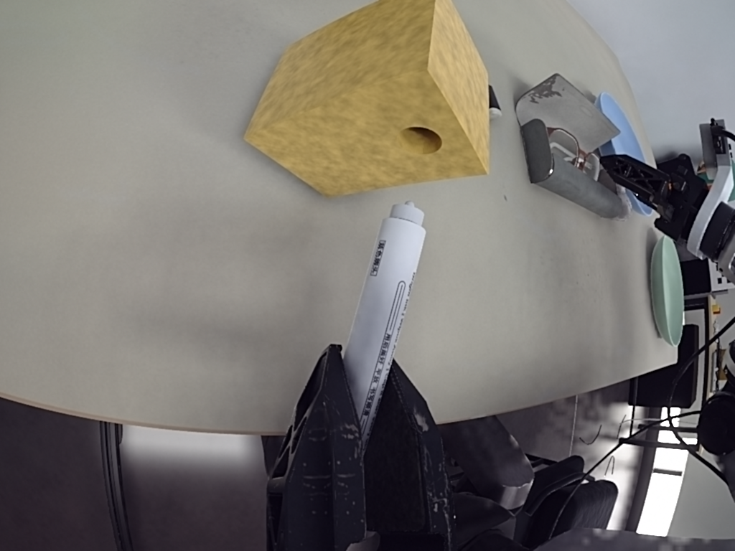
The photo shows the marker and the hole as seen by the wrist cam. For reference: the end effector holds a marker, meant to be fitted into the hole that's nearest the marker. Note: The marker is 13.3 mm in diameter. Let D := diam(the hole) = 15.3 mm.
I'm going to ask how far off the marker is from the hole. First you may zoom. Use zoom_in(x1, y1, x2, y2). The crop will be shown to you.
zoom_in(180, 0, 560, 380)
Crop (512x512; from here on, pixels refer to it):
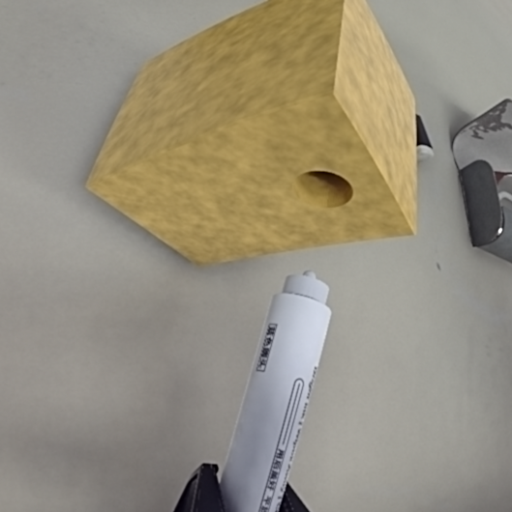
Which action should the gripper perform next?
Swing the marker's tail end 6 degrees right and 7 degrees closer to the camera, pivoting on its leading end. Move the marker 3.1 mm farther from the camera. Then slide it straight in.
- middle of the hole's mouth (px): (322, 190)
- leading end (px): (310, 270)
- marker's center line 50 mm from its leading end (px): (249, 494)
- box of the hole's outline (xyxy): [292, 170, 353, 207]
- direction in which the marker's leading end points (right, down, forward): [0.27, -0.96, 0.11]
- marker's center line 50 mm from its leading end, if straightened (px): (272, 502)
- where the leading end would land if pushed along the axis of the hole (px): (323, 182)
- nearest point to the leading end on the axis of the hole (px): (310, 277)
